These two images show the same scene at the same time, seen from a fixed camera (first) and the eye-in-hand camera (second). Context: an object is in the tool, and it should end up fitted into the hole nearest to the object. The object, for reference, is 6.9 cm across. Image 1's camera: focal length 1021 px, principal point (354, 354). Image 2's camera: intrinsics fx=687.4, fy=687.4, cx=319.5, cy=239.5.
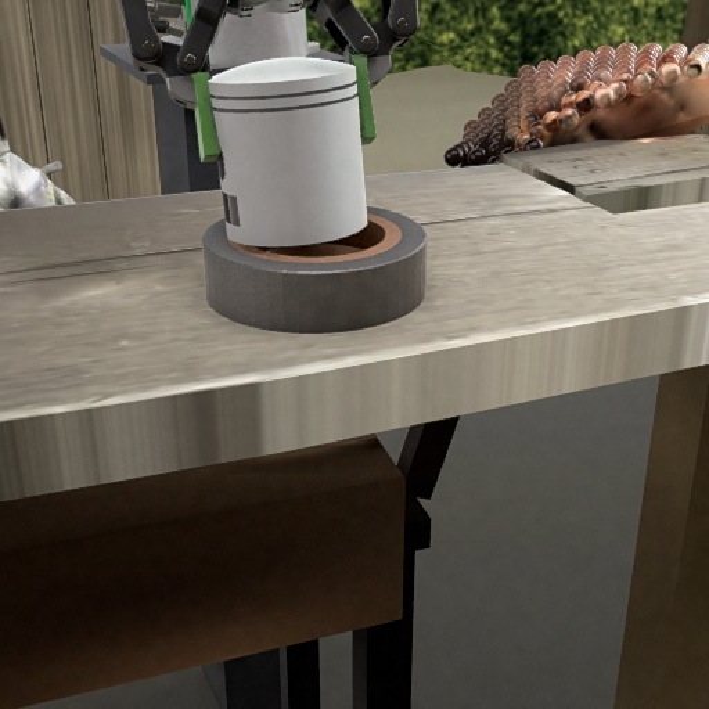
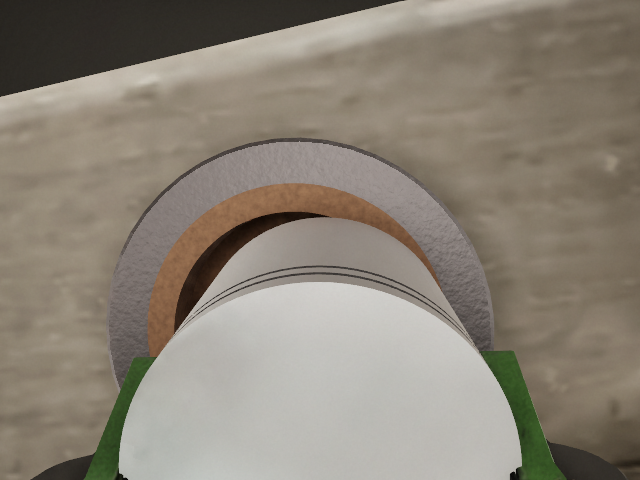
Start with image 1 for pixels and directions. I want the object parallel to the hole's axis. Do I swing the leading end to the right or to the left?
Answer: Left
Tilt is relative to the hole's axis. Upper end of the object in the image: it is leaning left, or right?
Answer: left
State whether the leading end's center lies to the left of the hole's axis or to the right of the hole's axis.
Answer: Left
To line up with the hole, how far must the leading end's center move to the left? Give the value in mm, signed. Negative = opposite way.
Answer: -9
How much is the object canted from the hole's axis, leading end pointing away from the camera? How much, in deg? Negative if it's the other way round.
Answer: -3.7
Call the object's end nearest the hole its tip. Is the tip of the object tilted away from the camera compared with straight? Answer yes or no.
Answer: no
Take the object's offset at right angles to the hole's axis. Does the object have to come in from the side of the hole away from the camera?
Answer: No
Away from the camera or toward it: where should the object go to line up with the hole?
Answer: Away from it
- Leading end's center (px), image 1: (297, 227)
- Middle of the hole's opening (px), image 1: (314, 233)
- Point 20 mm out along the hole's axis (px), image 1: (314, 194)
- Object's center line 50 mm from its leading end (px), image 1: (286, 124)
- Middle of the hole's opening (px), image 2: (295, 335)
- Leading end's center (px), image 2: (324, 340)
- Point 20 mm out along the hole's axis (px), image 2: (286, 354)
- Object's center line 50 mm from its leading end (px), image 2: (321, 418)
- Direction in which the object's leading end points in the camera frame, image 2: [0.02, -0.18, 0.98]
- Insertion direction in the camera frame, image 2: [0.08, -0.10, 0.99]
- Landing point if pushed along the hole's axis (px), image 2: (325, 337)
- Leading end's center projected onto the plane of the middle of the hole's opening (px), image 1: (297, 234)
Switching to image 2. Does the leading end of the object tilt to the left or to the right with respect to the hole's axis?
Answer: Left
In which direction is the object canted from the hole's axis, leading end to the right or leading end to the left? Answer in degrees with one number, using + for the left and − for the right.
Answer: 3.8
